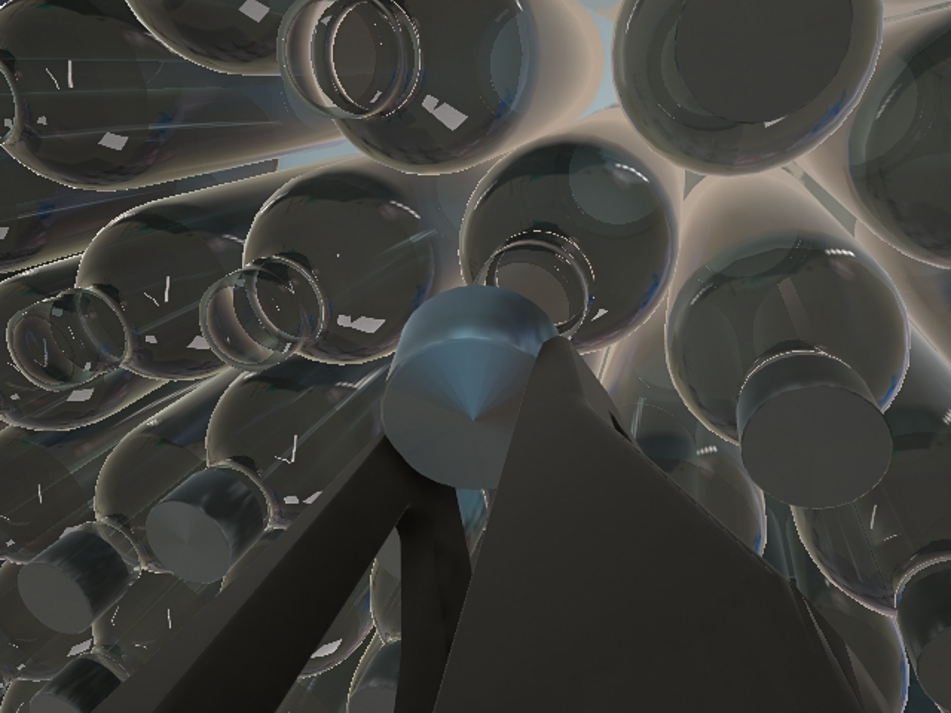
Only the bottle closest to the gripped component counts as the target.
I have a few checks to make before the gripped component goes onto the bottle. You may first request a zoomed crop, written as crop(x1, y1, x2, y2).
crop(350, 140, 740, 530)
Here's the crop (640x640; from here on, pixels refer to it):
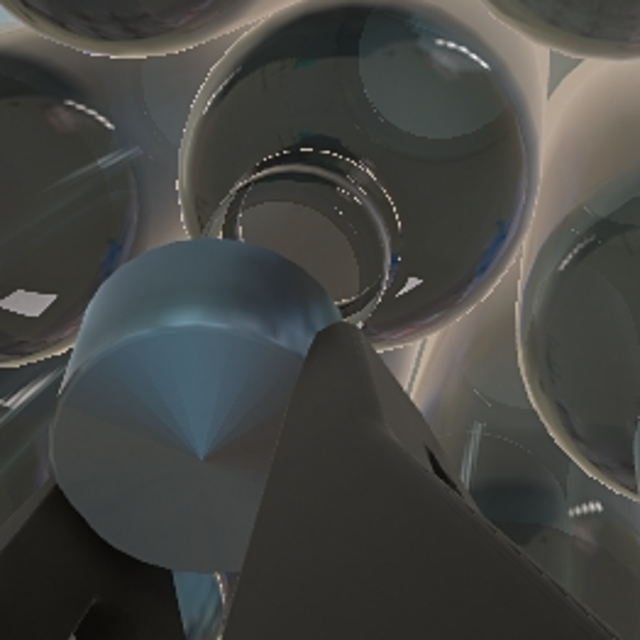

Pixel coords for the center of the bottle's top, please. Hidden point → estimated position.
(282, 276)

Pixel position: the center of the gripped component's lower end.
(213, 362)

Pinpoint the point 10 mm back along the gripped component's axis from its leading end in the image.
(206, 416)

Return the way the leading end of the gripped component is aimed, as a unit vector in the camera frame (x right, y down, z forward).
[0.07, -0.51, 0.85]

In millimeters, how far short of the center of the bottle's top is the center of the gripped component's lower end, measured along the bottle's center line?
36.3 mm

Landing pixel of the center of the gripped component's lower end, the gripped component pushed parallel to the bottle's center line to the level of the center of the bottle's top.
(288, 260)

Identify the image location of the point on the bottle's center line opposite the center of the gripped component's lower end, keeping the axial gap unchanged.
(207, 381)

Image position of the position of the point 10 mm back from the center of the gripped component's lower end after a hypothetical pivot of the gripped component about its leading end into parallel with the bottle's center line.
(185, 400)

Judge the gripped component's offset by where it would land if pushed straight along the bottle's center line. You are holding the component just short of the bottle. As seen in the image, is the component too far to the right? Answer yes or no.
Yes

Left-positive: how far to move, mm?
0.6 mm

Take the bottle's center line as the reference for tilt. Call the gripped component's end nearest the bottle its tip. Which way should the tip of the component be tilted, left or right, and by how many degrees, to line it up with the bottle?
Right, 11.6 degrees

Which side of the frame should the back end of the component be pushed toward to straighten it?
Left

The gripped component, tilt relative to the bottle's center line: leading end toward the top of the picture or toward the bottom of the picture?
Up

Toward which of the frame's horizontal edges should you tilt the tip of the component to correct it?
Toward the bottom edge

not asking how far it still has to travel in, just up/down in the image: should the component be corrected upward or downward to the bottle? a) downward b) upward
a

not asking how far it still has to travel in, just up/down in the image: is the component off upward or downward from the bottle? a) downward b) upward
b
